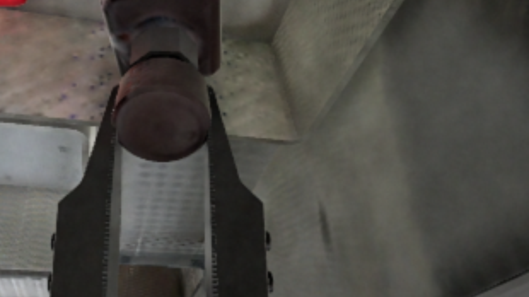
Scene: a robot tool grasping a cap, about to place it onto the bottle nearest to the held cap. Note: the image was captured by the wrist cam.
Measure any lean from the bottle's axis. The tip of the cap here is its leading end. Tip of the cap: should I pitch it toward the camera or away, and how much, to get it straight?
Toward, 10°
